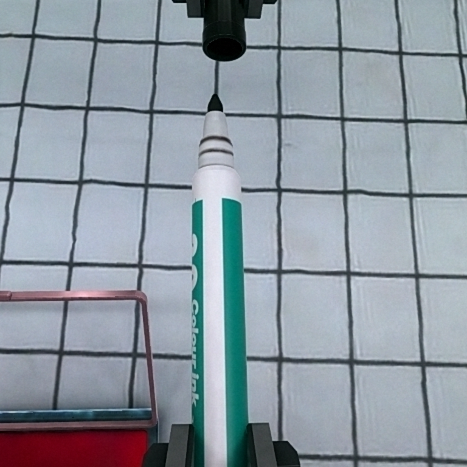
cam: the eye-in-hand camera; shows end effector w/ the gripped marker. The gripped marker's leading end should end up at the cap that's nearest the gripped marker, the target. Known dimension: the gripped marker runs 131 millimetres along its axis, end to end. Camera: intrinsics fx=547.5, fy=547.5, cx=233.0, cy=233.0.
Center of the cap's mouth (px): (224, 49)
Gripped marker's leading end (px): (215, 94)
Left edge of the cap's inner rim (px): (206, 49)
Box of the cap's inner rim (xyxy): [206, 38, 242, 59]
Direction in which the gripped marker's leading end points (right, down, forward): [-0.02, -0.96, 0.28]
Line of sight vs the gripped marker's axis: 59°
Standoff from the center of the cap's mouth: 20.9 mm
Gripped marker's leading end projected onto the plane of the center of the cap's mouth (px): (214, 43)
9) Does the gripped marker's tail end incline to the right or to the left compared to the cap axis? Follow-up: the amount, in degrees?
0°
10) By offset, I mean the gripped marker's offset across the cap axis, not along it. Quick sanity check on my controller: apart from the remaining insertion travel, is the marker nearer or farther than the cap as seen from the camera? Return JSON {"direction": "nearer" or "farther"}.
{"direction": "nearer"}
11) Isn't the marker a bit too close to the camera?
Yes
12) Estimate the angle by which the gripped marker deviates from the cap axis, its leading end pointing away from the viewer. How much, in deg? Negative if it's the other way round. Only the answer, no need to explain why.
-1
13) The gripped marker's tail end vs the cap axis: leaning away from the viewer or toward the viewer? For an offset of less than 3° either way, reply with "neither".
neither
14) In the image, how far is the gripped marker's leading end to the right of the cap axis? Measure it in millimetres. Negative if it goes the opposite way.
-3.6
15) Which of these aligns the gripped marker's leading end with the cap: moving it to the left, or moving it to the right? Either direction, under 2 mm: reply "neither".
Right
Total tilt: 1°
